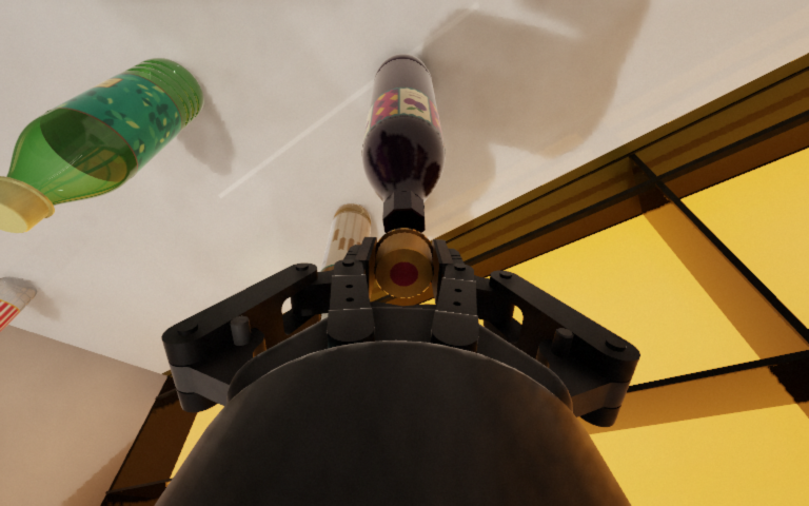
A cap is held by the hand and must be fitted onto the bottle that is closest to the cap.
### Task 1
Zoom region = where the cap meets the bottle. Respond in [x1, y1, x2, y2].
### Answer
[330, 200, 460, 330]
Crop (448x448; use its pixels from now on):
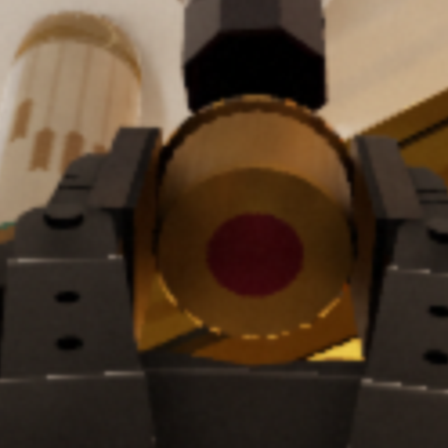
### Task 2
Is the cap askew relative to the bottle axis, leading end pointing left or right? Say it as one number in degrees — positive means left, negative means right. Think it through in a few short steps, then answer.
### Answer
Leading end at (254, 191)
10 mm back along its center line: (254, 222)
If it were straight, that would be at (254, 239)
The difference has a component of 0.2 px right
At about 6.53 px/mm, that's 0.2 / 6.53 = 0.0 mm
Its back end leans asin(0.0 / 10) = 0° that way
Answer: 0
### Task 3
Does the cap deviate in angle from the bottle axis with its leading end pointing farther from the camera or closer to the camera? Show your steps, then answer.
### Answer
If it were straight, the cap would be seen about 47° from end-on
It's seen about 27° from end-on
Its back end leans 47 - 27 = 20° closer to the camera, so its leading end points farther from the camera
Answer: farther
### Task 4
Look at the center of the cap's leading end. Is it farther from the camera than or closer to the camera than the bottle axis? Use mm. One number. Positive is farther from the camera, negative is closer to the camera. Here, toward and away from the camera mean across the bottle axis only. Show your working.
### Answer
Leading end at (254, 191), bottle at (255, 86)
Gap along the axis ≈ 20.9 mm
Pushed straight on, it lands at (255, 103)
Its miss has a component of 17.1 px farther from the camera
Scale that way ≈ 4.37 px/mm
Offset = 17.1 / 4.37 = 3.9 mm
Answer: 3.9
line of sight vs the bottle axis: 41°
